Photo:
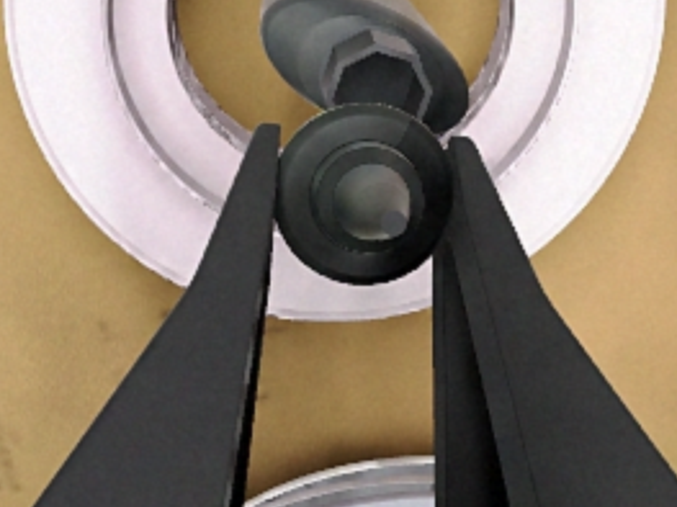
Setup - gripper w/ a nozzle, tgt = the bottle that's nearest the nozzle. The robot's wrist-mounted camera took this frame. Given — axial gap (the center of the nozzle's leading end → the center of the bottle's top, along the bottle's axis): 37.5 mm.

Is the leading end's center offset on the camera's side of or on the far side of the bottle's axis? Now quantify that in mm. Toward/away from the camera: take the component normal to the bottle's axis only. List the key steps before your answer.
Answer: Leading end at (357, 188), bottle at (378, 96)
Gap along the axis ≈ 37.5 mm
Pushed straight on, it lands at (340, 115)
Its miss has a component of 6.7 px away from the camera
Scale that way ≈ 4.89 px/mm
Offset = 6.7 / 4.89 = 1.4 mm
Answer: far side, 1.4 mm
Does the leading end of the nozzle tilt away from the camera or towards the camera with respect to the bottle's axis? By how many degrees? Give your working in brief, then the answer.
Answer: If it were straight, the nozzle would be seen about 23° from end-on
It's seen about 6° from end-on
Its rear end leans 23 - 6 = 17° towards the camera, so its leading end points away from the camera
Answer: away, 17°
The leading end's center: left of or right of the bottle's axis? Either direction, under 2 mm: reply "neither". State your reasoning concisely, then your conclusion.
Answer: Leading end at (357, 188), bottle at (378, 96)
Gap along the axis ≈ 37.5 mm
Pushed straight on, it lands at (340, 115)
Its miss has a component of 42.5 px left
Scale that way ≈ 5.16 px/mm
Offset = 42.5 / 5.16 = 8.2 mm
Answer: left
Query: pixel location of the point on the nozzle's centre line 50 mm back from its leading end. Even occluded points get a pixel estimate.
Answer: (391, 221)
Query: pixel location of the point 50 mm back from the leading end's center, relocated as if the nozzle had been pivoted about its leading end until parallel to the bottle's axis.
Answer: (400, 363)
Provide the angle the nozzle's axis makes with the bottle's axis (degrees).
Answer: 18°
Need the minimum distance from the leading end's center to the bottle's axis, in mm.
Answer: 8.4 mm
